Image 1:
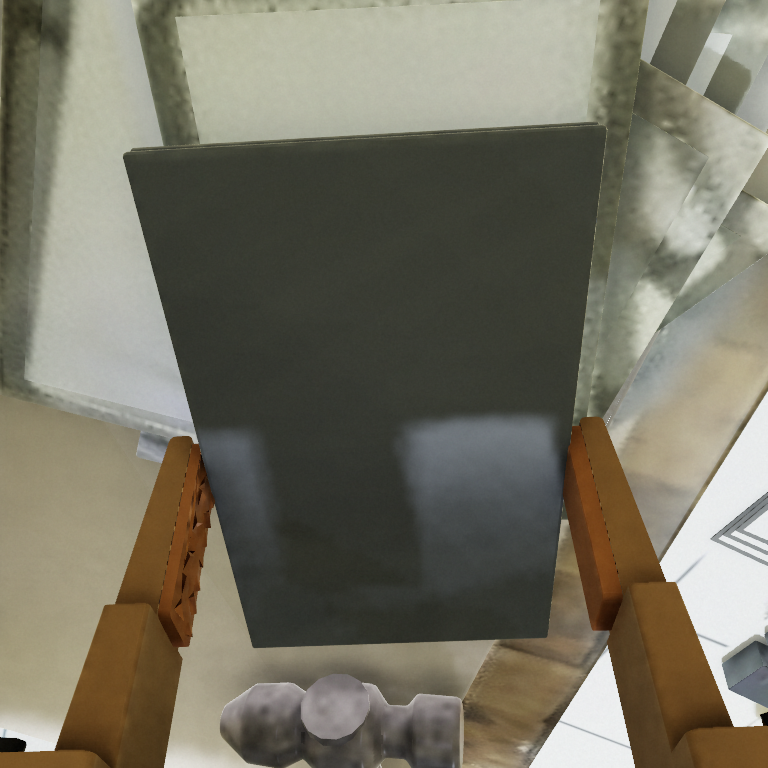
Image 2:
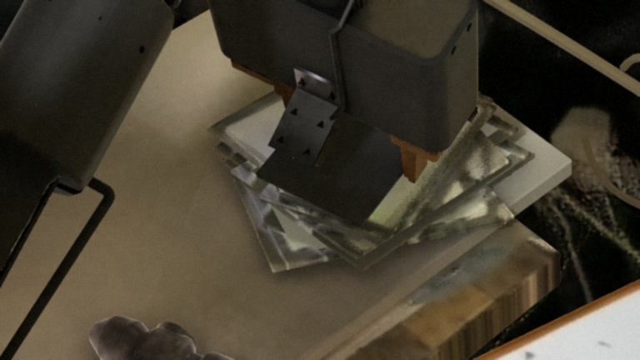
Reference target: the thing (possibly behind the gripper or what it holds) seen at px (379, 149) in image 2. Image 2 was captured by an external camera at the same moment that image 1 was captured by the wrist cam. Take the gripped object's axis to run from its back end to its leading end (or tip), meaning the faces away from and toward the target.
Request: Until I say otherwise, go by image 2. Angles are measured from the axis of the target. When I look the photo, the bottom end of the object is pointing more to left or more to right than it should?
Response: left

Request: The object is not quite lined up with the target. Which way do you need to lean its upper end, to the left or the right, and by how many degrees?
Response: To the left, 5°

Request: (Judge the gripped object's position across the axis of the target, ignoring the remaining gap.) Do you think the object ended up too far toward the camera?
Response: Yes

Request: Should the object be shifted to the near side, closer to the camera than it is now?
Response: No

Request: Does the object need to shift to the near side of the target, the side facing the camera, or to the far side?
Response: far

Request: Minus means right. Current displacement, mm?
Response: 8.6 mm

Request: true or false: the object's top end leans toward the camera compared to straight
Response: true
